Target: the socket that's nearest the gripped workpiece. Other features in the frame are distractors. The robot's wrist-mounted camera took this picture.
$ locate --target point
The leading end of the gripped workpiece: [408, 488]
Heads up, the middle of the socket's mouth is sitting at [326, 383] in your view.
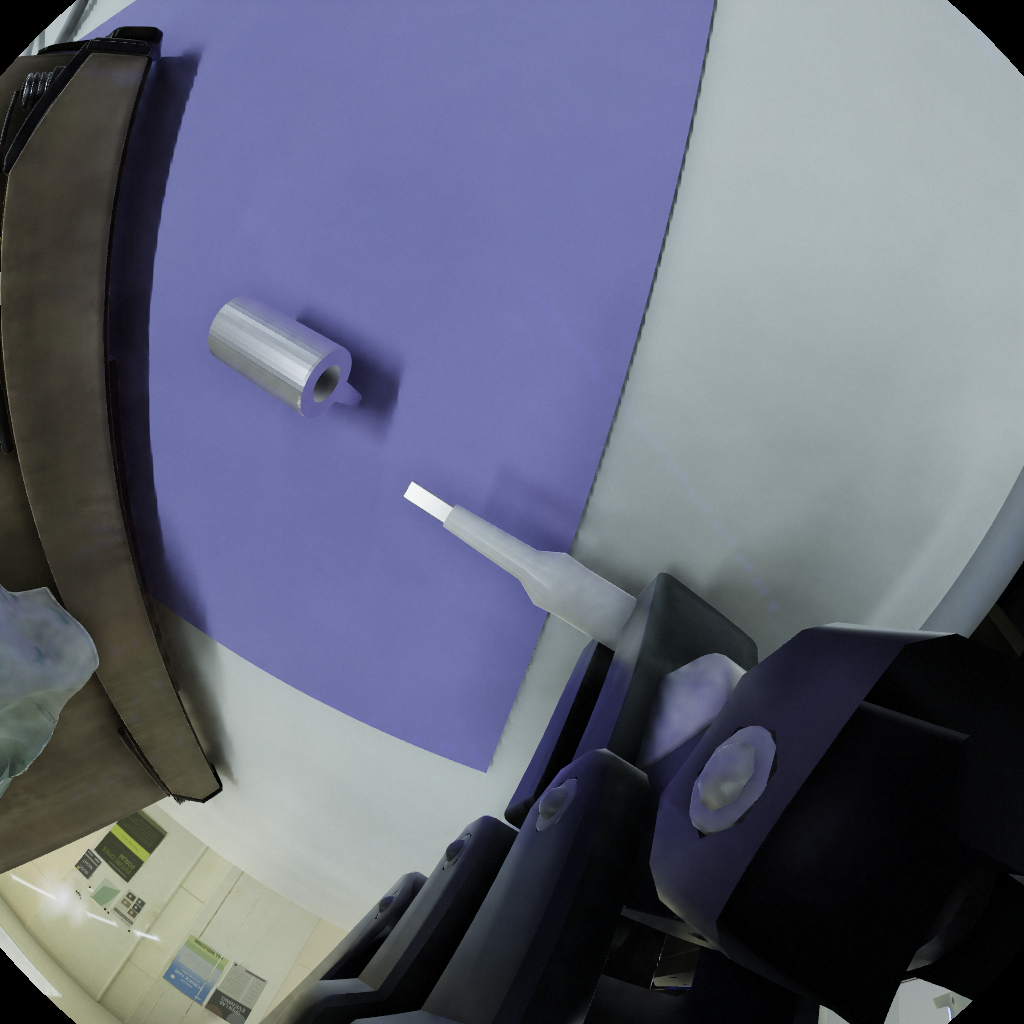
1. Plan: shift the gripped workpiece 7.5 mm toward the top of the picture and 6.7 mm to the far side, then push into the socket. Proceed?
Yes. It's already straight, so go ahead.
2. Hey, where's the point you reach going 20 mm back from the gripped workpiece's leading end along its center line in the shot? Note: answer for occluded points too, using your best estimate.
[518, 558]
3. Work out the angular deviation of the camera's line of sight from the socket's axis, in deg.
61.8
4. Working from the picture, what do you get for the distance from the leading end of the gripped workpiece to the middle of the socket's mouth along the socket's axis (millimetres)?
25.2
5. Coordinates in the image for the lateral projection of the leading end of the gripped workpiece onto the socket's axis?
[440, 453]
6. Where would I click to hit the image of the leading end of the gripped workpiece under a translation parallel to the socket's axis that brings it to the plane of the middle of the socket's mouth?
[288, 410]
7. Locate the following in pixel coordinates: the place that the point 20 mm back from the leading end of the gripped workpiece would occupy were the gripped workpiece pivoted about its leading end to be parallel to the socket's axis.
[518, 557]
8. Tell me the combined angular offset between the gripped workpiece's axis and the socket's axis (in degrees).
0.9
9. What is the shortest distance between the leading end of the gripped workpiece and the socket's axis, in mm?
10.0
